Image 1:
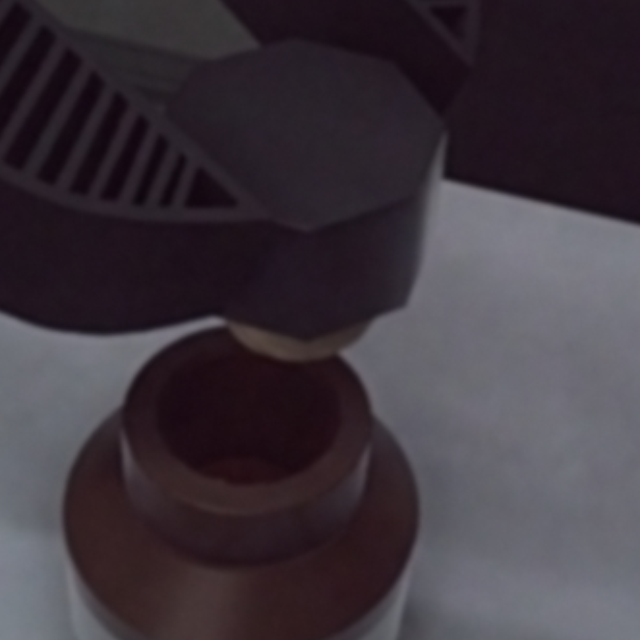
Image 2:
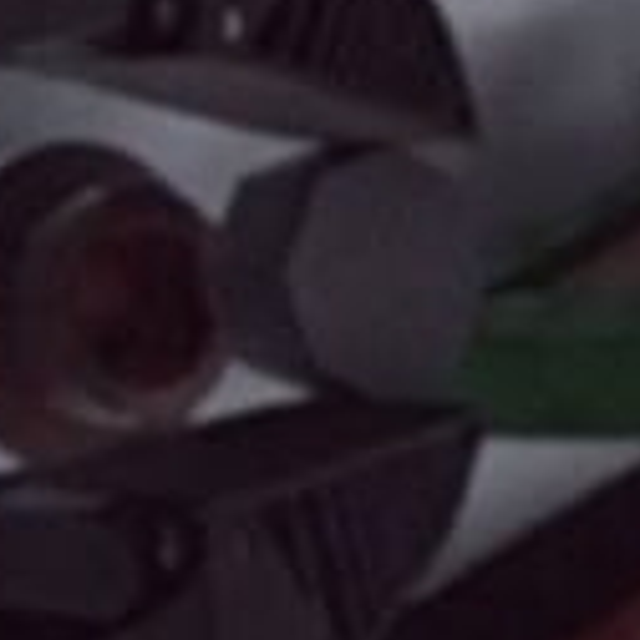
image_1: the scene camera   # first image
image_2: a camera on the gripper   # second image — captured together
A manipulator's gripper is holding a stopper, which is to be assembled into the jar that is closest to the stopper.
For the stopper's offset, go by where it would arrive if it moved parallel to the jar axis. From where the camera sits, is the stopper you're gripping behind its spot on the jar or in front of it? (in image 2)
Behind

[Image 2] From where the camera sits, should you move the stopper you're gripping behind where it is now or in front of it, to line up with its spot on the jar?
In front

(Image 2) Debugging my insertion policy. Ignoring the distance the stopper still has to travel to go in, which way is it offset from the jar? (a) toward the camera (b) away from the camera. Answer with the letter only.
b

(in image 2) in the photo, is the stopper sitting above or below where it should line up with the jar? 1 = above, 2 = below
1

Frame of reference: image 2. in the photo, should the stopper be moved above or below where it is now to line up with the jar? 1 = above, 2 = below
2

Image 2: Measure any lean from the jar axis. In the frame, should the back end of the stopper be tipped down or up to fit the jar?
up

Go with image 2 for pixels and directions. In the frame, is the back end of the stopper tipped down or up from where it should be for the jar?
down
